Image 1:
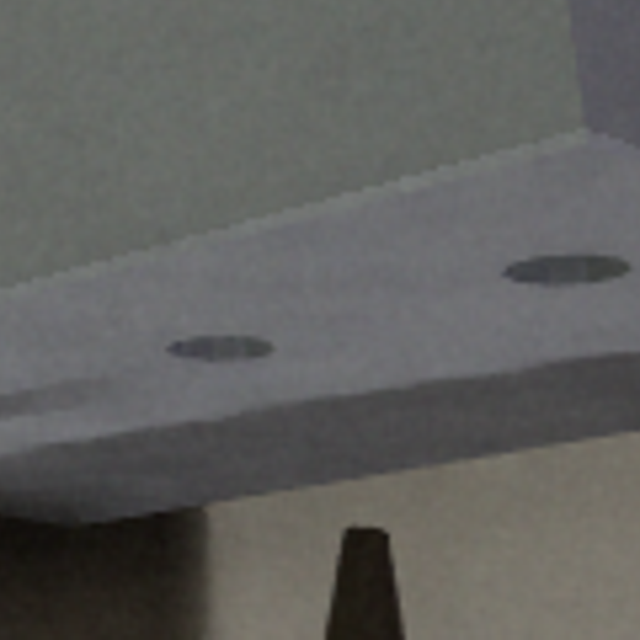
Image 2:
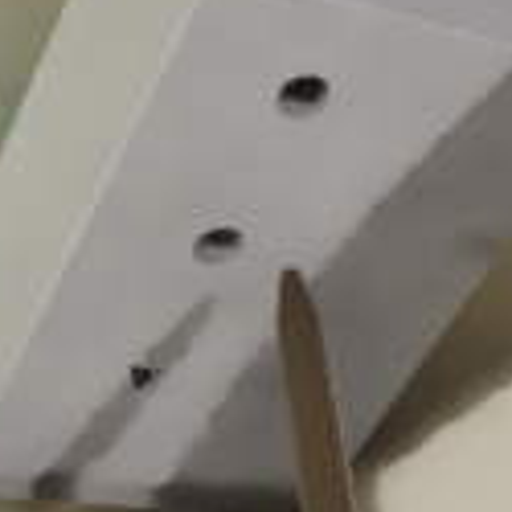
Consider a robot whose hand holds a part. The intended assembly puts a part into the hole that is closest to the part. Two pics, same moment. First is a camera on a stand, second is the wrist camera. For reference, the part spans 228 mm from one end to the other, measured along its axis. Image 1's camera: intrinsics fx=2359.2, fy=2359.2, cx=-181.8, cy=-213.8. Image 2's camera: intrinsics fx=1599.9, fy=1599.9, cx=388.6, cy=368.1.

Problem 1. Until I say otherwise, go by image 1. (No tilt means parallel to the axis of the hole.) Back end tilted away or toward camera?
toward
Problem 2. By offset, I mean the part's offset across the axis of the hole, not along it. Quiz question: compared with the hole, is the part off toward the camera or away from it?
Toward it
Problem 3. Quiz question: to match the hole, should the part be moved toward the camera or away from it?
Away from it
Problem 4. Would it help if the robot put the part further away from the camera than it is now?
Yes
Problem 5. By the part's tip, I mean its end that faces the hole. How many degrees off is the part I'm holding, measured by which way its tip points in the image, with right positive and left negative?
6°
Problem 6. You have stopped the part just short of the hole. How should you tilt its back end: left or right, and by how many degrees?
Right, 6°
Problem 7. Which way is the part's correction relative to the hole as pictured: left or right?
Left
